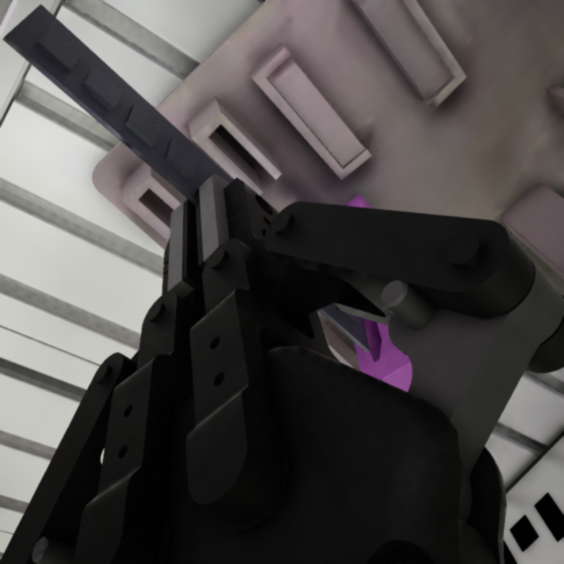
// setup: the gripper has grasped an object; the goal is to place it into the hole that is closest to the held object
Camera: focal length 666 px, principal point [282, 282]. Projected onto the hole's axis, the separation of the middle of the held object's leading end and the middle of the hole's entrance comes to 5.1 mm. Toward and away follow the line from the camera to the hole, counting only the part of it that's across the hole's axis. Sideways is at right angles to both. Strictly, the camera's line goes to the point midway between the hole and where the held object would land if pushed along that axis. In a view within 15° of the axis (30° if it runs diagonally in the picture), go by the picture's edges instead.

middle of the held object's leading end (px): [362, 322]
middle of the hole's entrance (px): [370, 328]
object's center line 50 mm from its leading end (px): [258, 229]
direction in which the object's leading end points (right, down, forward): [0.68, 0.59, 0.44]
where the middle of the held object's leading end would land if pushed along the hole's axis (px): [371, 331]

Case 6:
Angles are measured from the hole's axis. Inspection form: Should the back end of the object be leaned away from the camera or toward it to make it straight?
The back end should be leaned 2° toward the camera.

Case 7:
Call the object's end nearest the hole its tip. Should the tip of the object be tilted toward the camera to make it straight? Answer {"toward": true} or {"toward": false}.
{"toward": false}

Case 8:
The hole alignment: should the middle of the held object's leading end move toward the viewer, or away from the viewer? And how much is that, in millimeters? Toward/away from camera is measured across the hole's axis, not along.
away, 2 mm

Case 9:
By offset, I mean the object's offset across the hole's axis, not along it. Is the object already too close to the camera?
Yes

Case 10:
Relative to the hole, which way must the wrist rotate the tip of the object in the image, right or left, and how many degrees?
Left, 3 degrees
